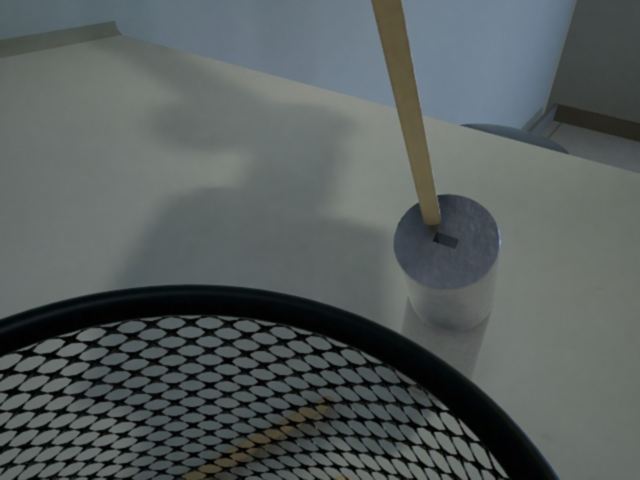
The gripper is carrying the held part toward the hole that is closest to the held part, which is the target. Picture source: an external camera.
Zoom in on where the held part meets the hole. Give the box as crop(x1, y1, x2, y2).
crop(370, 150, 480, 260)
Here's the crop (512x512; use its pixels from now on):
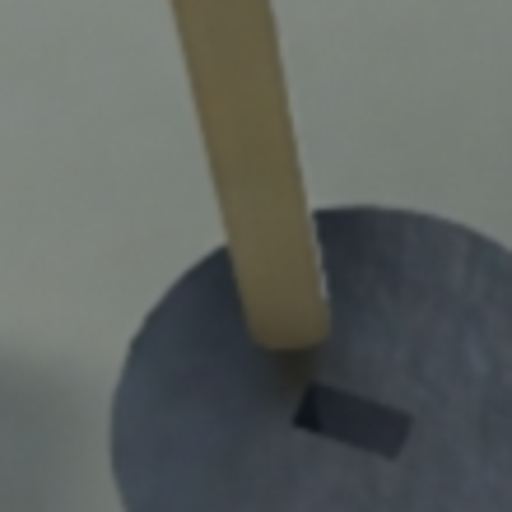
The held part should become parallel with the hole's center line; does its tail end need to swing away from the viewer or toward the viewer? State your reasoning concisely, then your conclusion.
If it were straight, the held part would be seen about 25° from end-on
It's seen about 27° from end-on
Its tail end leans 27 - 25 = 2° away from the viewer, so its leading end points toward the viewer
Answer: toward
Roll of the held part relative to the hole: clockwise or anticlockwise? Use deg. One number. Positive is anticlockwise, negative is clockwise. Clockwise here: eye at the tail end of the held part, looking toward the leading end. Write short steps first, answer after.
Across its leading end, its midline runs from [255, 344] to [331, 337]
Matched to the hole, that would run from [258, 329] to [328, 352]
So it's rolled about 25° anticlockwise
Answer: 25
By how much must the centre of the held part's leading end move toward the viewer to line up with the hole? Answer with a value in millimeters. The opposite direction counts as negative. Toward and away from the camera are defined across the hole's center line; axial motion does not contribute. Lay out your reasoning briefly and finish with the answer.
Leading end at [293, 340], hole at [352, 420]
Gap along the axis ≈ 0.9 mm
Pushed straight in, it lands at [294, 346]
Its miss has a component of 81.2 px away from the viewer
Scale that way ≈ 15.16 px/mm
Offset = 81.2 / 15.16 = 5.4 mm
Answer: 5.4
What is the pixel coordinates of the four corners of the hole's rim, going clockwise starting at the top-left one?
[310, 380], [415, 416], [396, 461], [290, 424]
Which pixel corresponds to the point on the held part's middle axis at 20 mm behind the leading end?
[259, 178]
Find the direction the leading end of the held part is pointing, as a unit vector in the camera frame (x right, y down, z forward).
[0.25, 0.42, 0.87]
